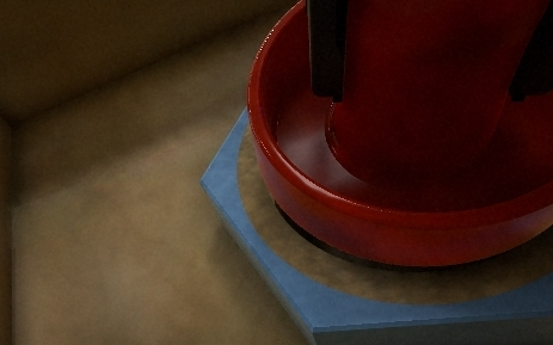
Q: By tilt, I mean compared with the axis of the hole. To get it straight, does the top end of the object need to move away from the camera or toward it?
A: Away
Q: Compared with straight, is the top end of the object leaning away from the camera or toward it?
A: Toward
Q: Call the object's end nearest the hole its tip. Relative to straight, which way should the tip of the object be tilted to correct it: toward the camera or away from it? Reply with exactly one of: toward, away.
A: toward
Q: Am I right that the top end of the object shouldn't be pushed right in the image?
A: Yes
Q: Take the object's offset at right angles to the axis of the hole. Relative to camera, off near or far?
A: Near
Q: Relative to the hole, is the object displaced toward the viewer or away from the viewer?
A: Toward the viewer
